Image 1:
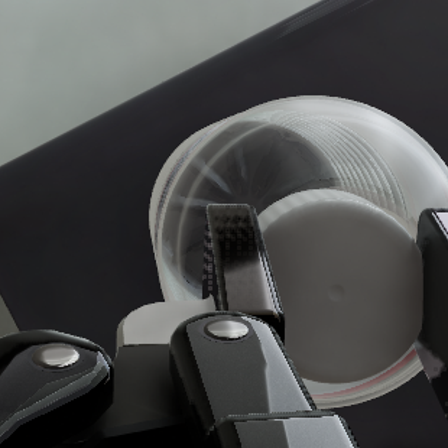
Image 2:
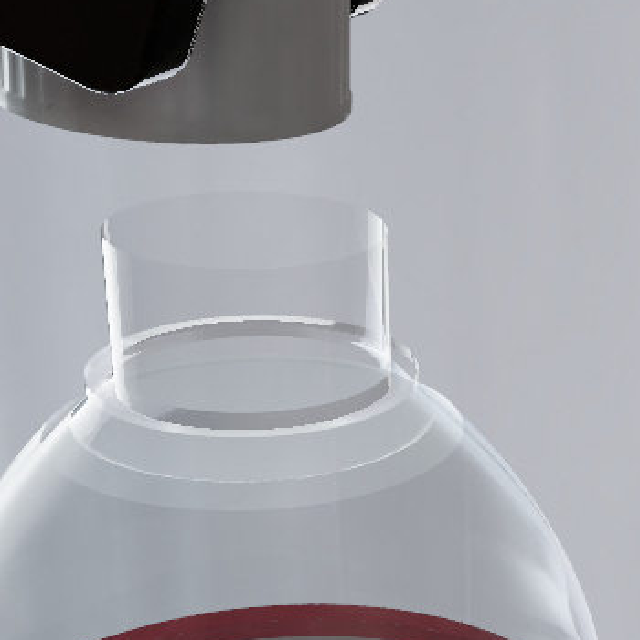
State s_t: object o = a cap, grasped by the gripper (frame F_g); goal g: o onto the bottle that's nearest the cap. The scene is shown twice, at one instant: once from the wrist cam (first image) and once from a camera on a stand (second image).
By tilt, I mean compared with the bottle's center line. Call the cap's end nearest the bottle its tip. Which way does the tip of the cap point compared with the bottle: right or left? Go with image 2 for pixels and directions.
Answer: Left

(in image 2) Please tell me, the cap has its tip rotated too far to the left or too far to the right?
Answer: Too far to the left.

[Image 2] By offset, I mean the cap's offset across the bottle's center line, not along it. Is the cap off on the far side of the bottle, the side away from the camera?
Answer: No

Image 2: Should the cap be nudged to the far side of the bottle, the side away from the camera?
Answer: Yes

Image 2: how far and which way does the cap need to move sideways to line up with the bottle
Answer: 5 mm right
